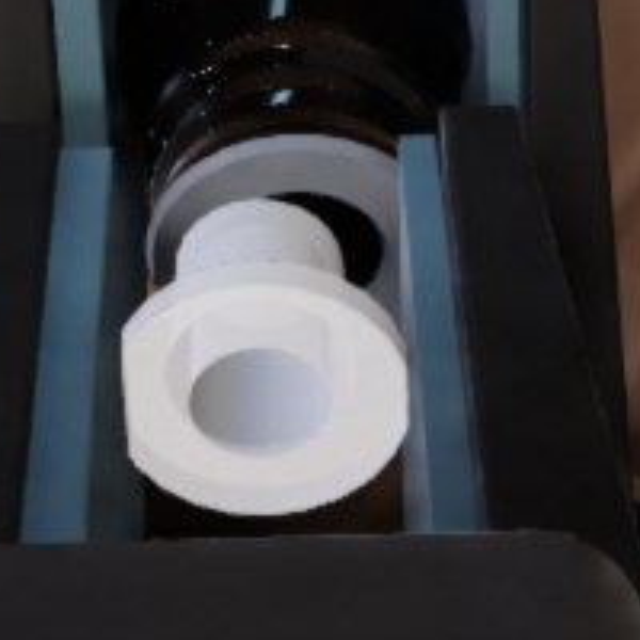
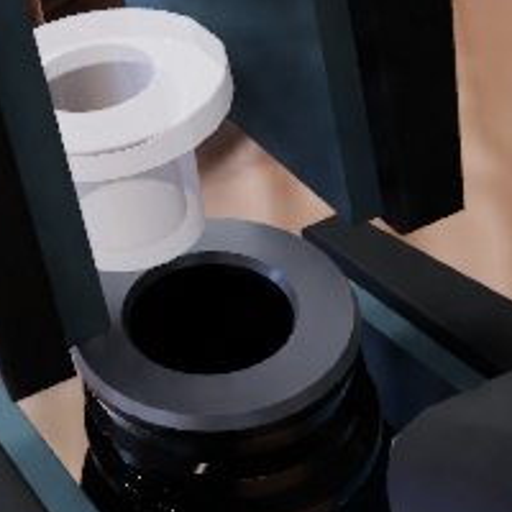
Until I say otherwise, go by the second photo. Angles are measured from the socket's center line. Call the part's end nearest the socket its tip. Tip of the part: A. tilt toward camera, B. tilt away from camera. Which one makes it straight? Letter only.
B
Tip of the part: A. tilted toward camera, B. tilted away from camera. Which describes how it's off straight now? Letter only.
A
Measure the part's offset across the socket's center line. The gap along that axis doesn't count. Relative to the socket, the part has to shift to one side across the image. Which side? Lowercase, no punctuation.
right
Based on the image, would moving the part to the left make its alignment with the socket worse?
Yes
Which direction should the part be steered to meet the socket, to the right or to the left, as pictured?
It should be steered to the right.
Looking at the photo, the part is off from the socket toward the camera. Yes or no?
No
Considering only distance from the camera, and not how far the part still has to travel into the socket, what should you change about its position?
Move it closer to the camera
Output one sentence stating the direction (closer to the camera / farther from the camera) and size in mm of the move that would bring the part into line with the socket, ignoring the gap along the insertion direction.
Move it 4 mm closer to the camera.
